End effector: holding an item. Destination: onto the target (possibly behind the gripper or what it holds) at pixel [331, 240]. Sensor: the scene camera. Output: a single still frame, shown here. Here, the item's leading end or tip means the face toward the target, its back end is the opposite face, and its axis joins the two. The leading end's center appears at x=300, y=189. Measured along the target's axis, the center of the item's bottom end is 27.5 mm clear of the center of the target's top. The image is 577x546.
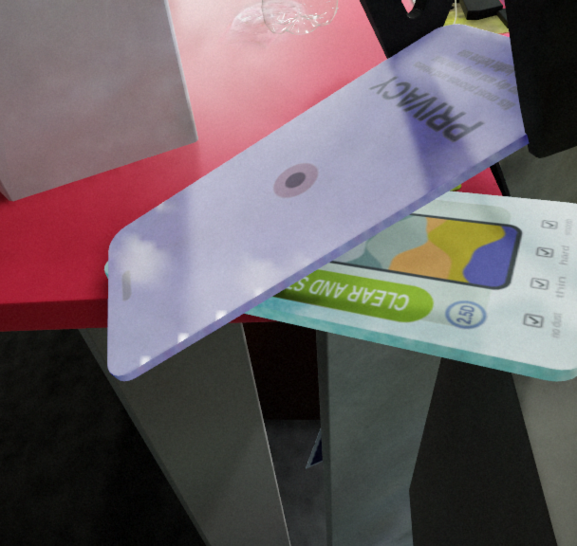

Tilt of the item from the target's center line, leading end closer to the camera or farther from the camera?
Farther
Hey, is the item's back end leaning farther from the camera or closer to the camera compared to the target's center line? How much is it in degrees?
Closer, 6°
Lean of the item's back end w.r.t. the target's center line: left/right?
Left
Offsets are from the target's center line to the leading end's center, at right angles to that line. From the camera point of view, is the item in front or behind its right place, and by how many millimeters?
In front, 7 mm
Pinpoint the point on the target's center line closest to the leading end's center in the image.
x=330, y=174
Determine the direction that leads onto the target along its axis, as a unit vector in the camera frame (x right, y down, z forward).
[0.18, 0.71, 0.68]
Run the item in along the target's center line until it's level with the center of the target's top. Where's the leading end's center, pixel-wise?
x=305, y=253
